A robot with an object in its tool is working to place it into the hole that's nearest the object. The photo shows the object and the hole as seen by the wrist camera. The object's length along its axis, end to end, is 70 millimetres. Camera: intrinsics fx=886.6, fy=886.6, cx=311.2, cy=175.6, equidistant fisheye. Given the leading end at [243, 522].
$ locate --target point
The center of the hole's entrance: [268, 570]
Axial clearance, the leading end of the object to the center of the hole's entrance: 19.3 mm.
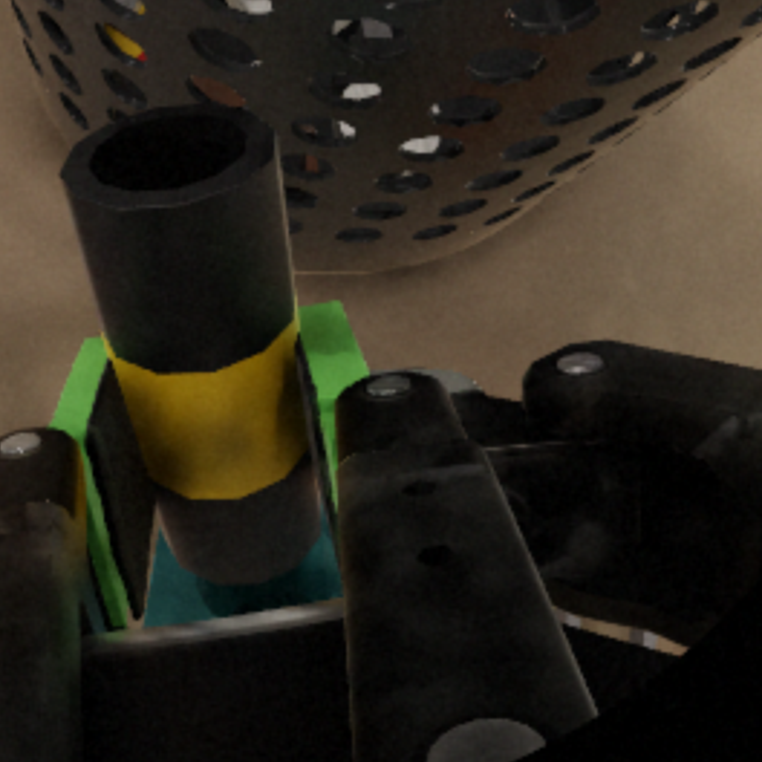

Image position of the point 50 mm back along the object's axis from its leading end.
[193, 284]
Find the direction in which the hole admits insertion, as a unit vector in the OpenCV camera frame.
[0.06, 0.87, 0.48]
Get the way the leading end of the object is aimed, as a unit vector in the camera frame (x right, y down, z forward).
[0.08, 0.87, 0.49]
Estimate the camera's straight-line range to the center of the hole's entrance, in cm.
16.9 cm
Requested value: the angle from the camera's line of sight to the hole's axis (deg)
36.2°
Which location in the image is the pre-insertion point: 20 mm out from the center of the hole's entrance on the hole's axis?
[257, 502]
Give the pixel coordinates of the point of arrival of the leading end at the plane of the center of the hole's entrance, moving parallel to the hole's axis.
[255, 586]
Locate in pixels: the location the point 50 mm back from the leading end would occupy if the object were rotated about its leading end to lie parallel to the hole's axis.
[202, 281]
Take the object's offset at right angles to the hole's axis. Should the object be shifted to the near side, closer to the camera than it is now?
No
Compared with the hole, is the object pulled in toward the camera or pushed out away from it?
Pulled in
